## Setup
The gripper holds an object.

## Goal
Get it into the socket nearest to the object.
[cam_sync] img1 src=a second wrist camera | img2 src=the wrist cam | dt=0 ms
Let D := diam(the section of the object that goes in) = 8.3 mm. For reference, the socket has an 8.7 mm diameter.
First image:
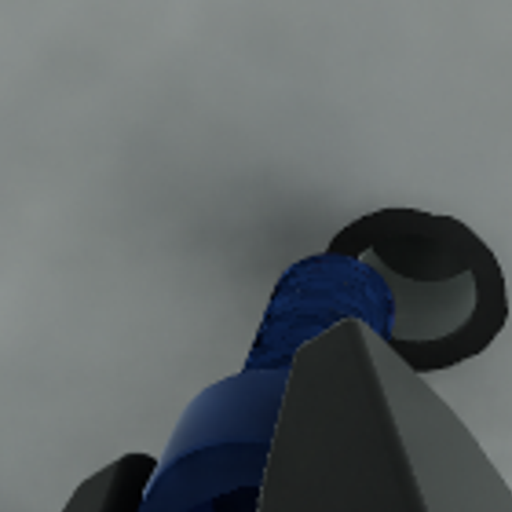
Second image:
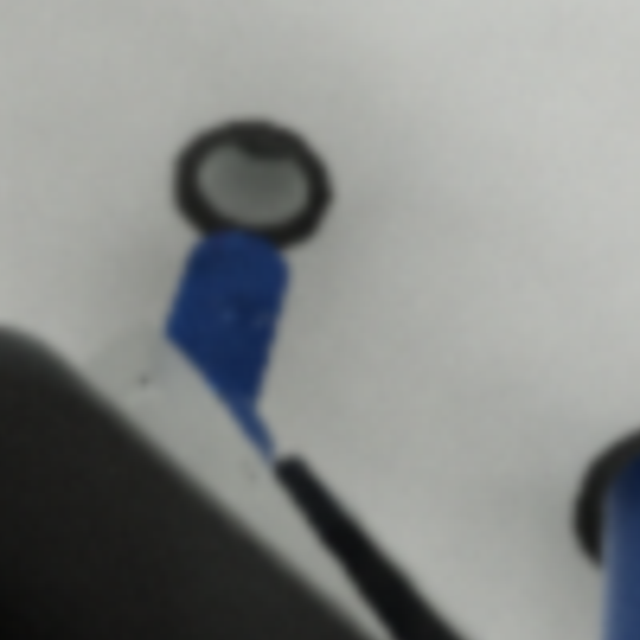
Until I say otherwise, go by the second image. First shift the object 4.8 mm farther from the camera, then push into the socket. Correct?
No. That move goes the wrong way. Shift the object 4.8 mm closer to the camera. Then slide it straight in.
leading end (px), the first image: (334, 305)
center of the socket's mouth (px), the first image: (412, 292)
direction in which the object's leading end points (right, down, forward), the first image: [0.16, -0.43, 0.89]
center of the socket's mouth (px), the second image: (252, 188)
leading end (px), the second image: (237, 270)
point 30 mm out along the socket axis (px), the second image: (193, 440)
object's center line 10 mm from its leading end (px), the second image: (215, 352)
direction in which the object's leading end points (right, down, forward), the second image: [0.15, -0.62, 0.77]
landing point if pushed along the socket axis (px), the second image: (245, 235)
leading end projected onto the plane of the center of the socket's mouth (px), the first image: (343, 274)
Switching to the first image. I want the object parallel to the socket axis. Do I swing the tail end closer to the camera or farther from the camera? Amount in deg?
2 degrees farther
